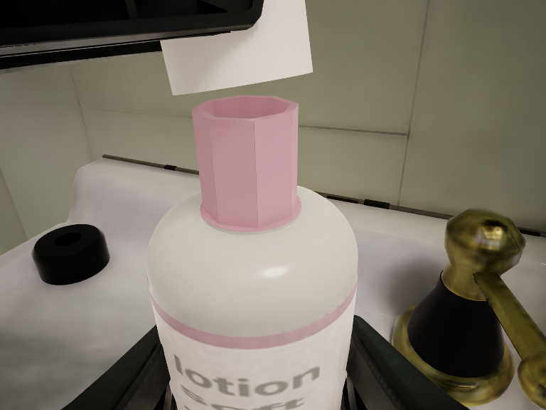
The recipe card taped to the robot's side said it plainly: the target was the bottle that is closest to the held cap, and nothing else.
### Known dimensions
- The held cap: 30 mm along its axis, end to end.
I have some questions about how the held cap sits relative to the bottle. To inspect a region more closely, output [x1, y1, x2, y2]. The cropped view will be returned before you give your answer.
[130, 0, 320, 190]
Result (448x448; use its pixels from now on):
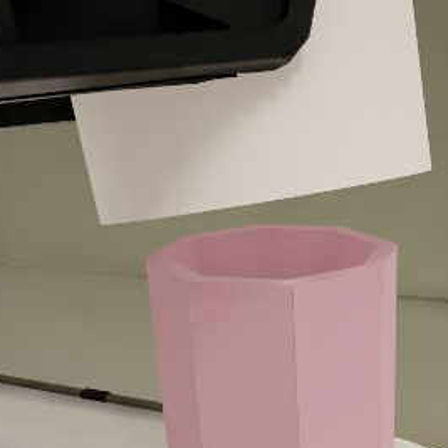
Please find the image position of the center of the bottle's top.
(272, 250)
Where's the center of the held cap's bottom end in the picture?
(266, 195)
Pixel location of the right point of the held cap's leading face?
(429, 168)
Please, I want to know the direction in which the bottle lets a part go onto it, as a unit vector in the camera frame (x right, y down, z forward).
[0.02, 0.88, 0.47]
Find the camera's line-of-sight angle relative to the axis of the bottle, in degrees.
76.5 deg
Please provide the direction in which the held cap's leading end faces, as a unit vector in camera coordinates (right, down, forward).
[0.15, 0.93, 0.33]
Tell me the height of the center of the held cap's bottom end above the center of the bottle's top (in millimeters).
4.0 mm
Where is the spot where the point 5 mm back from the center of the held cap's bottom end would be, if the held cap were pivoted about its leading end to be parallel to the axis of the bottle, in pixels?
(262, 121)
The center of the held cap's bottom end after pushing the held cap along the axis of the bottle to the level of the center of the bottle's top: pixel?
(269, 251)
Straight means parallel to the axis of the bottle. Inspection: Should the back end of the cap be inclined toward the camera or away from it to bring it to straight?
The back end should be inclined 8.9° toward the camera.
